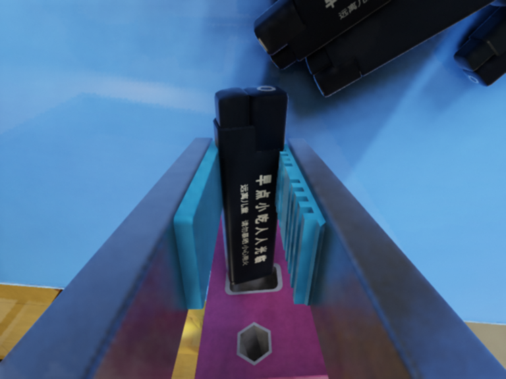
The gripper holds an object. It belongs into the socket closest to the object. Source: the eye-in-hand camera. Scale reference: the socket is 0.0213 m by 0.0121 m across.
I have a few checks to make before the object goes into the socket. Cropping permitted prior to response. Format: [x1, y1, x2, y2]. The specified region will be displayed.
[90, 110, 320, 340]
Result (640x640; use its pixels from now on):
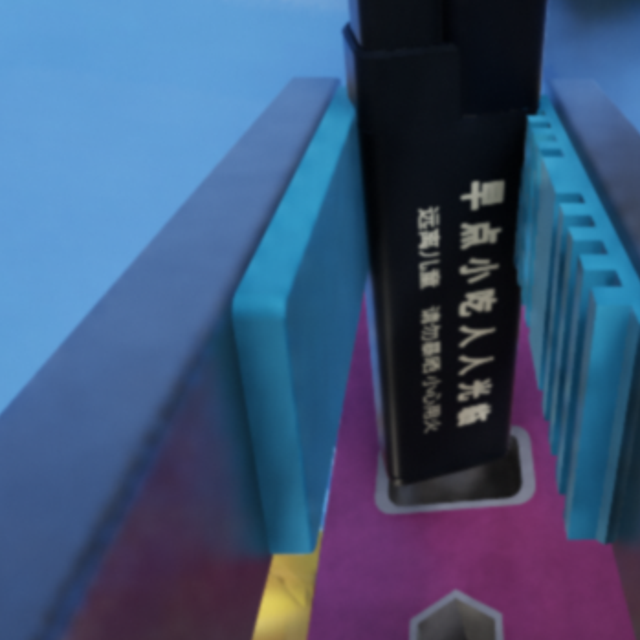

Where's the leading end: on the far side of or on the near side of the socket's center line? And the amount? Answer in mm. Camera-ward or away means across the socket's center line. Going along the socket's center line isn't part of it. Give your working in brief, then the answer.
Leading end at (443, 448), socket at (454, 467)
Gap along the axis ≈ 1.5 mm
Pushed straight in, it lands at (444, 453)
Its miss has a component of 16.0 px to the far side
Scale that way ≈ 5.33 px/mm
Offset = 16.0 / 5.33 = 3.0 mm
Answer: Far side, 3.0 mm

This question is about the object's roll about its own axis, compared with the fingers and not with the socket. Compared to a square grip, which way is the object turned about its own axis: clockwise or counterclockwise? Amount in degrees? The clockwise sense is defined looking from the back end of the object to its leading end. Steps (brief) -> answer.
Across its leading end, its midline runs from (383, 463) to (501, 433)
Square in the fingers, that would run from (381, 448) to (505, 447)
So it's rolled about 16° counterclockwise
Answer: Counterclockwise, 16°

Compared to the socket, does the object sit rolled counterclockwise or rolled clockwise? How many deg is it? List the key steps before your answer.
Across its leading end, its midline runs from (383, 463) to (501, 433)
Matched to the socket, that would run from (381, 448) to (505, 447)
So it's rolled about 16° counterclockwise
Answer: Counterclockwise, 16°

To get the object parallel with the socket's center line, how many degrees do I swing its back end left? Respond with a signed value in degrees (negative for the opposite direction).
+8

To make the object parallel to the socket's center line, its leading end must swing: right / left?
Right

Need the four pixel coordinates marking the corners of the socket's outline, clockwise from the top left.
(391, 441), (517, 430), (523, 497), (386, 507)

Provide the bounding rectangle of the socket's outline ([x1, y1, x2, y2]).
[386, 430, 523, 507]

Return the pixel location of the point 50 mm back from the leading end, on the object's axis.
(443, 191)

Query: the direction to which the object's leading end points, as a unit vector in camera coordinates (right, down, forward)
[-0.01, 0.81, 0.58]

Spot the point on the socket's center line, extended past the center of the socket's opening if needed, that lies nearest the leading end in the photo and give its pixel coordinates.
(453, 462)
